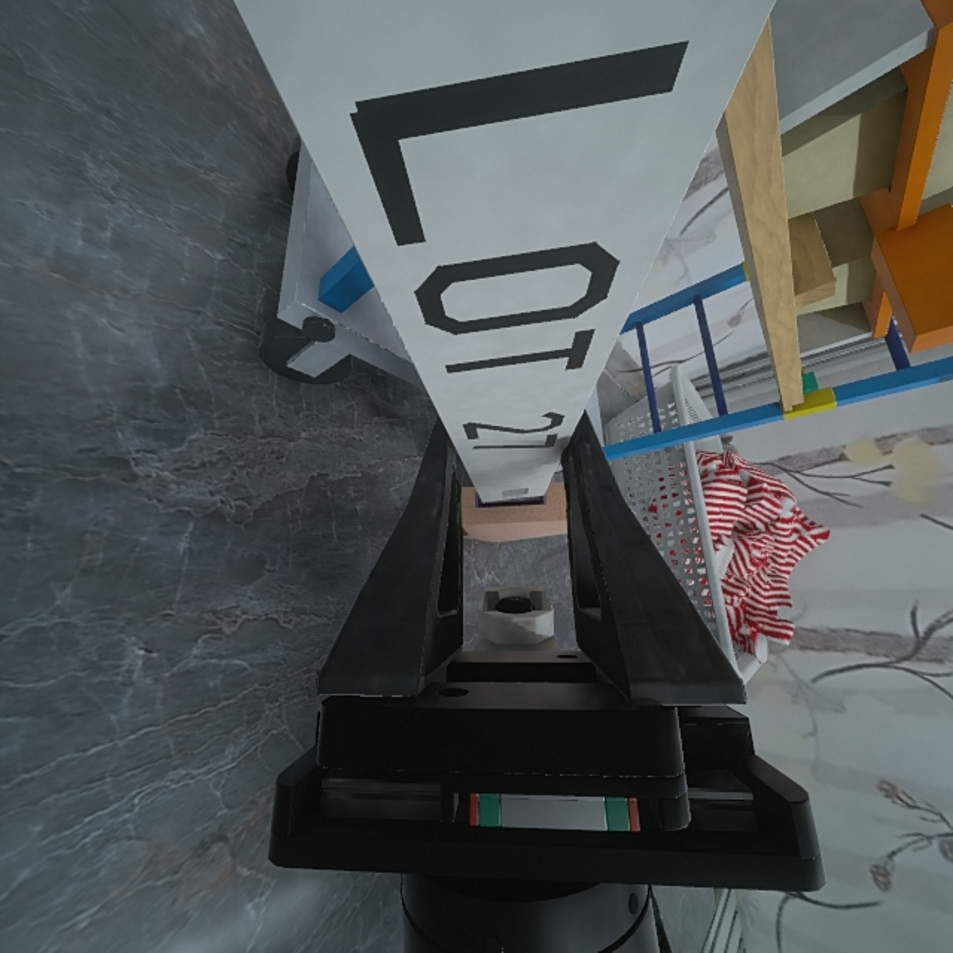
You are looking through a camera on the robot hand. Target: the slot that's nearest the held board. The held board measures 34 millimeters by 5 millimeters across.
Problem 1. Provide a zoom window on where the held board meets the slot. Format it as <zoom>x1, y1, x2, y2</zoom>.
<zoom>450, 360, 600, 510</zoom>
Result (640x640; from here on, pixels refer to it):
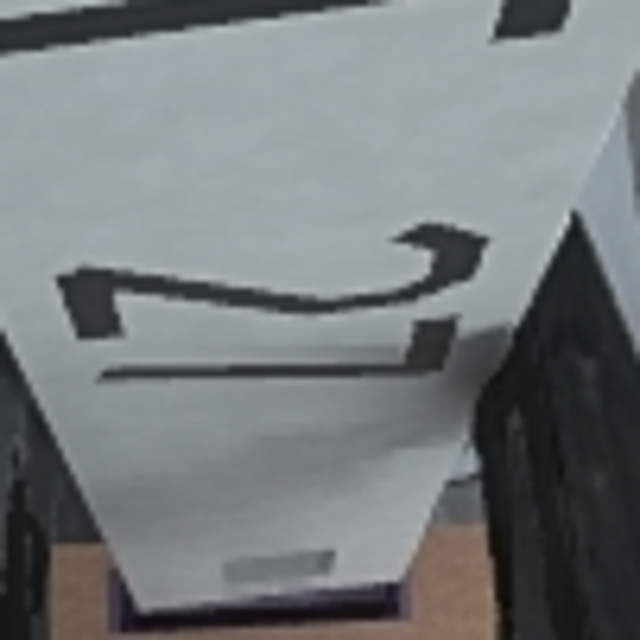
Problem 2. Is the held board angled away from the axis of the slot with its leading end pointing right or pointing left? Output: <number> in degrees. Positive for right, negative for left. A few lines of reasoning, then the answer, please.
Leading end at [267, 576]
50 mm back along its center line: [267, 492]
If it were straight, that would be at [256, 454]
The difference has a component of 9.7 px right
At about 9.95 px/mm, that's 9.7 / 9.95 = 1.0 mm
Its rear end leans asin(1.0 / 50) = 1° that way, so its leading end points left
Final answer: -1
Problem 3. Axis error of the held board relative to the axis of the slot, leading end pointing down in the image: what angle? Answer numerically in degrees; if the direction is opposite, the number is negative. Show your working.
Leading end at [267, 576]
50 mm back along its center line: [267, 492]
If it were straight, that would be at [256, 454]
The difference has a component of 38.0 px down in the image
At about 9.55 px/mm, that's 38.0 / 9.55 = 4.0 mm
Its rear end leans asin(4.0 / 50) = 5° that way, so its leading end points up in the image
Final answer: -5
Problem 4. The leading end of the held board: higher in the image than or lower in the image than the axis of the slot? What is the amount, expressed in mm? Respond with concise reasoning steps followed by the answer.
Leading end at [267, 576], slot at [256, 594]
Gap along the axis ≈ 10.5 mm
Pushed straight in, it lands at [269, 595]
Its miss has a component of 1.2 px down in the image
Scale that way ≈ 7.26 px/mm
Offset = 1.2 / 7.26 = 0.2 mm
Final answer: 0.2 mm lower
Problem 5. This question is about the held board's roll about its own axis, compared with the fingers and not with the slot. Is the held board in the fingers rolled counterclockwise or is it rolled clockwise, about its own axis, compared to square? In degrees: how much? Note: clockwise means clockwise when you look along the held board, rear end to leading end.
5° counterclockwise
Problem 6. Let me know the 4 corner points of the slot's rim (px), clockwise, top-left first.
[118, 570], [394, 555], [399, 618], [119, 633]
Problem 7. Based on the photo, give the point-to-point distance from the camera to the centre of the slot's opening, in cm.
22.9 cm
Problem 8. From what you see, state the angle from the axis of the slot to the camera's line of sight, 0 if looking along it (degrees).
14
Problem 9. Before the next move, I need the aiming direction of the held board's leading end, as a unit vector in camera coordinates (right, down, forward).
[0.09, 0.21, 0.97]
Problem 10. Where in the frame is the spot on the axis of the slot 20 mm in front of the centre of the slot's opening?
[252, 556]
